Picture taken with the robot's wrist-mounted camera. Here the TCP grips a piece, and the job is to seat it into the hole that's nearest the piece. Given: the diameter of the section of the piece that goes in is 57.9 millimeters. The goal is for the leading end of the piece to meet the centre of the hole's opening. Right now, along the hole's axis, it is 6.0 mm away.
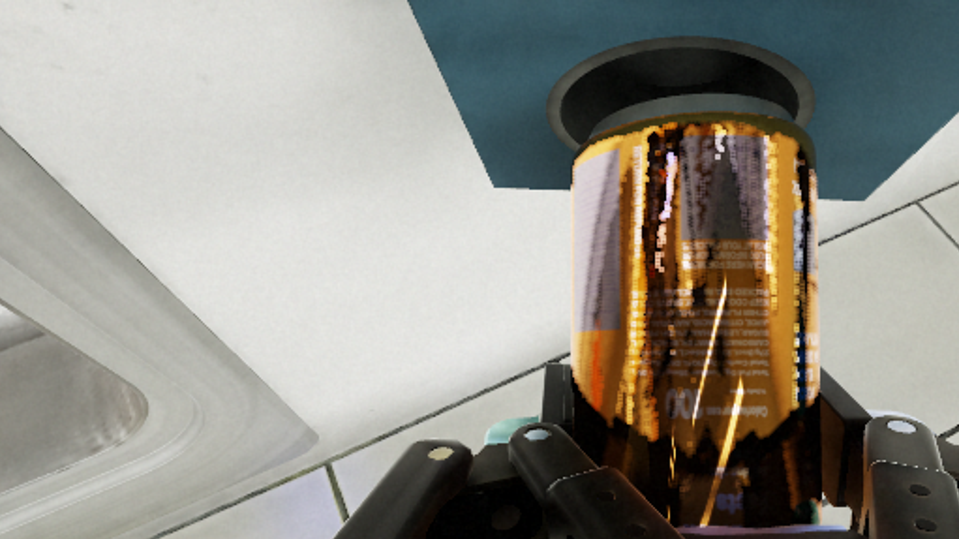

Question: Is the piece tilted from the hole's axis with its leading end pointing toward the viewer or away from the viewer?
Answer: Toward
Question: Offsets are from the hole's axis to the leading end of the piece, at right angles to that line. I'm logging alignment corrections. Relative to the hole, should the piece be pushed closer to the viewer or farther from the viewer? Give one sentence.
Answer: It should be pushed farther from the viewer.
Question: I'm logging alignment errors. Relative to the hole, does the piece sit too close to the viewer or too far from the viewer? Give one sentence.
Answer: It sits too close to the viewer.
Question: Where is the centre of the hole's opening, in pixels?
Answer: (675, 119)
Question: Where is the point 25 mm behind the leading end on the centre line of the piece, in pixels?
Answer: (689, 234)
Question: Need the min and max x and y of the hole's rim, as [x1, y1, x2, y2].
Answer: [560, 47, 798, 169]
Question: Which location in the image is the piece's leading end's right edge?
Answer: (792, 126)
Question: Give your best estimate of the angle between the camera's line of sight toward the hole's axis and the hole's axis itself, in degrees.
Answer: 61
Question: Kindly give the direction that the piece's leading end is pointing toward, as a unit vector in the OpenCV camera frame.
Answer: [-0.01, -1.00, 0.03]
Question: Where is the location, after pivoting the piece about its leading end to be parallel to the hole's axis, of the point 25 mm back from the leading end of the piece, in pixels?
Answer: (683, 231)
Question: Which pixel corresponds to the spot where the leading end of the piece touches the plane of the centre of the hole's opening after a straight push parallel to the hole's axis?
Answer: (688, 110)
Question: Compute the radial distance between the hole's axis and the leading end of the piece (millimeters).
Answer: 5.2
